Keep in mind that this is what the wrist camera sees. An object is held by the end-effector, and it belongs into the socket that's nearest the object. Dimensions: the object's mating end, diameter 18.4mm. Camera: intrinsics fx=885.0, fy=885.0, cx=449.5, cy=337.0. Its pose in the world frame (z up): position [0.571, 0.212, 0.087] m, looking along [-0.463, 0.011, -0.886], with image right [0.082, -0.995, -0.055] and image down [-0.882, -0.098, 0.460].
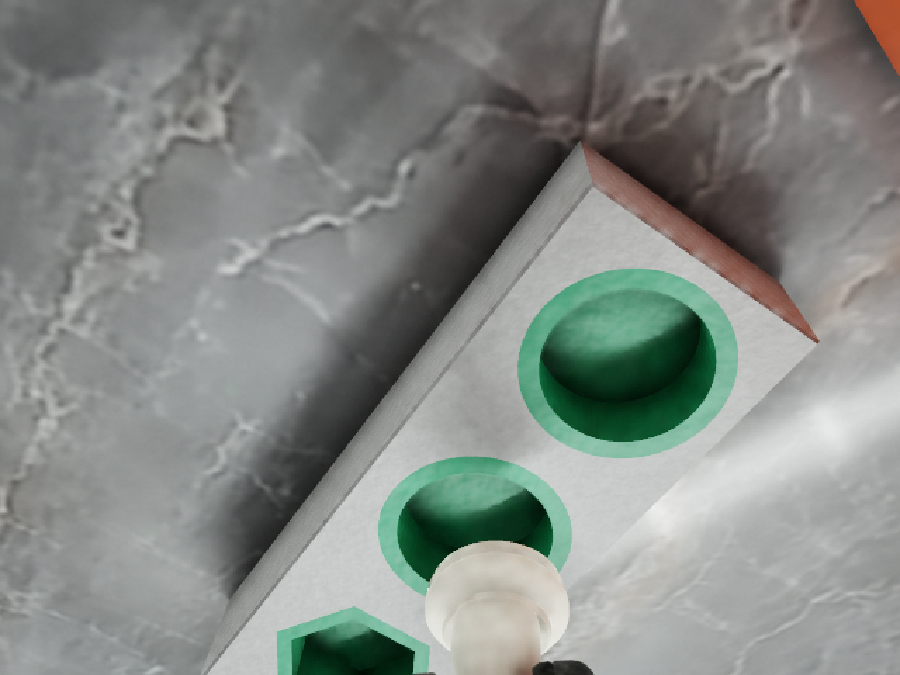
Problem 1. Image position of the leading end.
(496, 586)

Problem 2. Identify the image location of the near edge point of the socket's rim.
(476, 472)

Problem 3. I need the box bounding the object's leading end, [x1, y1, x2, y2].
[429, 536, 564, 631]

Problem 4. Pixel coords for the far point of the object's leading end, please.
(494, 632)

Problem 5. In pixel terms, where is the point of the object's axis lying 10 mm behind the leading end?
(496, 648)

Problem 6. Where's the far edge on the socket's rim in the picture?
(473, 595)

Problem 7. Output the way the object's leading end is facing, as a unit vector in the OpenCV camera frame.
[0.04, -0.52, 0.85]

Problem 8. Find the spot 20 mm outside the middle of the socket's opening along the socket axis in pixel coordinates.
(469, 636)

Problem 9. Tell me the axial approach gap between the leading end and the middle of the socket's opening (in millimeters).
16.6 mm

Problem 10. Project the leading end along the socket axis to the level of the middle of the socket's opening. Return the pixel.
(497, 506)

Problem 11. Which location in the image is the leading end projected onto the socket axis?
(470, 617)

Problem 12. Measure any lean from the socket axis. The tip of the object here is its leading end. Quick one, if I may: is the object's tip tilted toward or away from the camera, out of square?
Toward

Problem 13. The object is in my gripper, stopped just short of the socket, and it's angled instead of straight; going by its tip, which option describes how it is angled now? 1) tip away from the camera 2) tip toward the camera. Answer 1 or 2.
2

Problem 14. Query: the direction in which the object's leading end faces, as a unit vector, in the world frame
[0.07, 0.02, -1.00]

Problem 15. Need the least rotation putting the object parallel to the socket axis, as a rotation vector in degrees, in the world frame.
[-1, 4, 0]

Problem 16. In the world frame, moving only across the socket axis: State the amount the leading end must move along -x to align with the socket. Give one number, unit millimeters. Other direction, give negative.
6.0

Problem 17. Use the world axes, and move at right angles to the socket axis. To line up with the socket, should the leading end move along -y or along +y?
+y

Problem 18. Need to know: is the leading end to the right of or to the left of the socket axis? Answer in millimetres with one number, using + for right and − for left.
3.3

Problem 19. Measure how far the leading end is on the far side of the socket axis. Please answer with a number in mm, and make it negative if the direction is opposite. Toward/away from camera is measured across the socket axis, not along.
-5.8

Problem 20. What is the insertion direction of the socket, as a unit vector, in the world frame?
[0.00, 0.00, -1.00]

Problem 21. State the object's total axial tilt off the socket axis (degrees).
4°
